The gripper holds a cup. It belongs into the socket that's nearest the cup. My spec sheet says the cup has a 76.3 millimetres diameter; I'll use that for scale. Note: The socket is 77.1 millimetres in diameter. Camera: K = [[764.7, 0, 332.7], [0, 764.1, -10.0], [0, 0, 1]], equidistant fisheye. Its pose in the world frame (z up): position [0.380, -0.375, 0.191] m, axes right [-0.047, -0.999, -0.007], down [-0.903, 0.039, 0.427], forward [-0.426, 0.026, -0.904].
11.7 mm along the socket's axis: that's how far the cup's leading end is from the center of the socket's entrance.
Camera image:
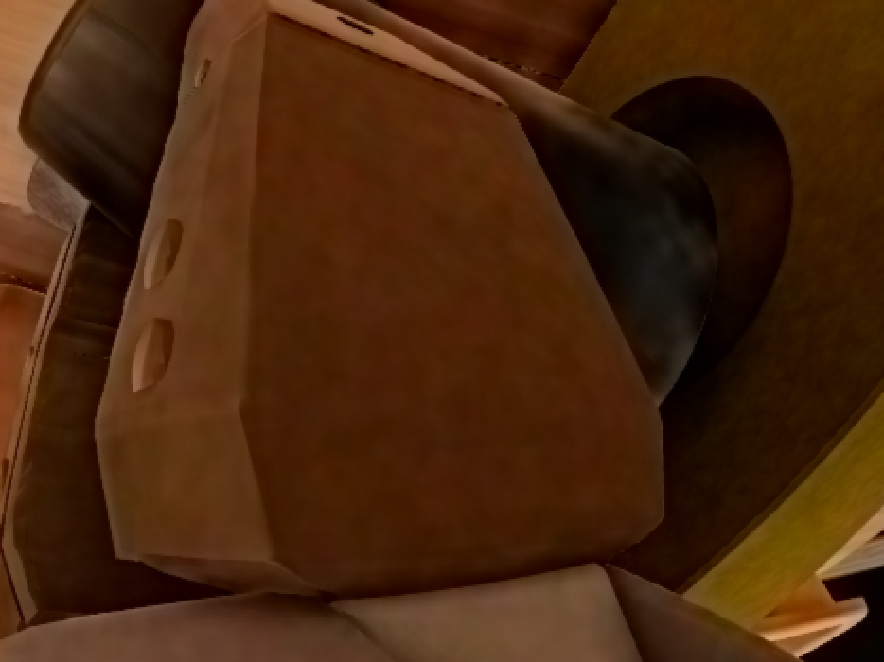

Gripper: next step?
Tilt the cup's rear end 3° down in the image and 7° closer to the camera, pivoting on its leading end. Shift the cup 19.8 mm up in the image and 4.9 mm farther from the camera. Then slide it straight in.
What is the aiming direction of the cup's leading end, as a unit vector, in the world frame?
[-0.56, -0.82, 0.14]
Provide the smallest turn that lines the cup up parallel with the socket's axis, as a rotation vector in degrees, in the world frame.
[6, -5, -1]
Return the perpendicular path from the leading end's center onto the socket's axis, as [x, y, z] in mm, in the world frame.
[11.6, -8.3, -14.5]
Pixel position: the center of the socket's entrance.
(641, 235)
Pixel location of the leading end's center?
(574, 310)
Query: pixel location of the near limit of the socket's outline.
(773, 283)
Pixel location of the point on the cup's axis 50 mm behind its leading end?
(363, 196)
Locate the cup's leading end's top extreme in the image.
(664, 143)
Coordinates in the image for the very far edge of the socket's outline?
(547, 200)
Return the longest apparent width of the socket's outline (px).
357 px
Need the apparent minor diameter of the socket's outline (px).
238 px
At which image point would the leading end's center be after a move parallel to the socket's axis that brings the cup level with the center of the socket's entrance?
(613, 326)
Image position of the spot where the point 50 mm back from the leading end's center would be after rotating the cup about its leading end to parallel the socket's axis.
(364, 218)
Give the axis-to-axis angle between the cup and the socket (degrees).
8°
